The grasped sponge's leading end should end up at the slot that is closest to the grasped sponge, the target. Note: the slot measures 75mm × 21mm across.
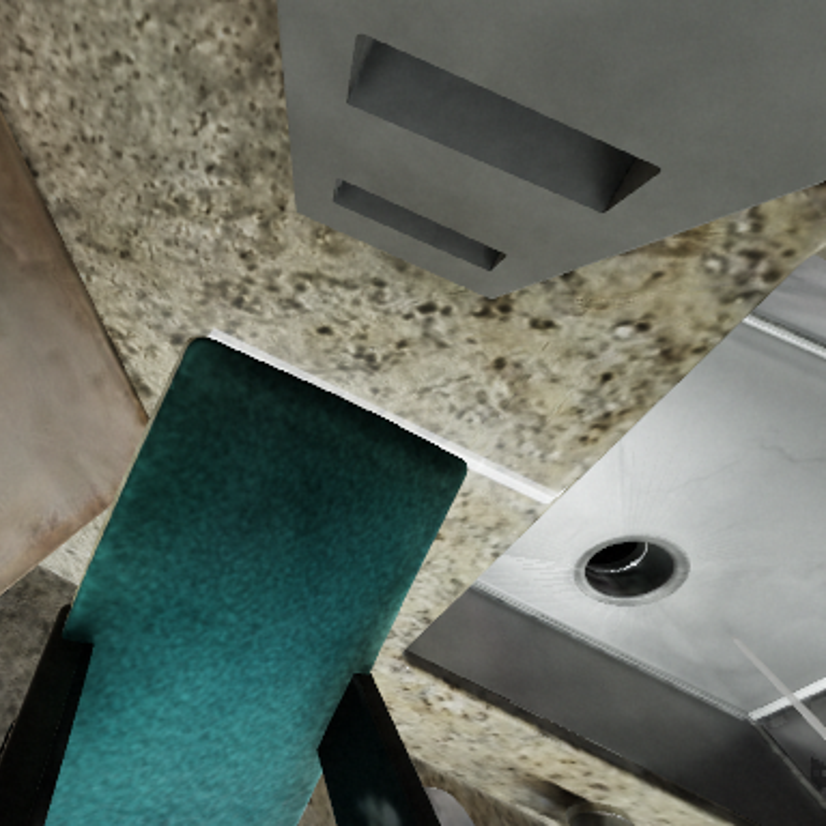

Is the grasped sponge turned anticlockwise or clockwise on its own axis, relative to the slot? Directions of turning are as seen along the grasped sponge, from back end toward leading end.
clockwise
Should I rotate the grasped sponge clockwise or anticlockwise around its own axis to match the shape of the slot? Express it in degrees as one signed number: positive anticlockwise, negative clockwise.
22
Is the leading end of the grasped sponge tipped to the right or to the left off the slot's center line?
left
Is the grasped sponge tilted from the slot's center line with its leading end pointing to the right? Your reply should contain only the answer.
no
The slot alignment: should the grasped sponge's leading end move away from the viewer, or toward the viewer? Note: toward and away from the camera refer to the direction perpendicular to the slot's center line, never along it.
away
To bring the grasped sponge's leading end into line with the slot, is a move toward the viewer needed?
no
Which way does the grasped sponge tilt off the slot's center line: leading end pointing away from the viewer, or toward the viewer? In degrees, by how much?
6 deg away
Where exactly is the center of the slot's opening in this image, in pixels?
x=492, y=132
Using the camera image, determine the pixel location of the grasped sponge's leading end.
x=343, y=399
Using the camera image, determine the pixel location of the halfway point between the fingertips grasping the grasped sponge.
x=217, y=639
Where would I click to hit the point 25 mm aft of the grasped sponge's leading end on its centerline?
x=298, y=498
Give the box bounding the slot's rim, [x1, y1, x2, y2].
[346, 41, 651, 212]
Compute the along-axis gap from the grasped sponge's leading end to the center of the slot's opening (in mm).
72
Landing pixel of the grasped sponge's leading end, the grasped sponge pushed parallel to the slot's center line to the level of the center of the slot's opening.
x=512, y=58
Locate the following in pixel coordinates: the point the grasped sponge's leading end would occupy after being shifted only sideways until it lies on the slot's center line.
x=356, y=401
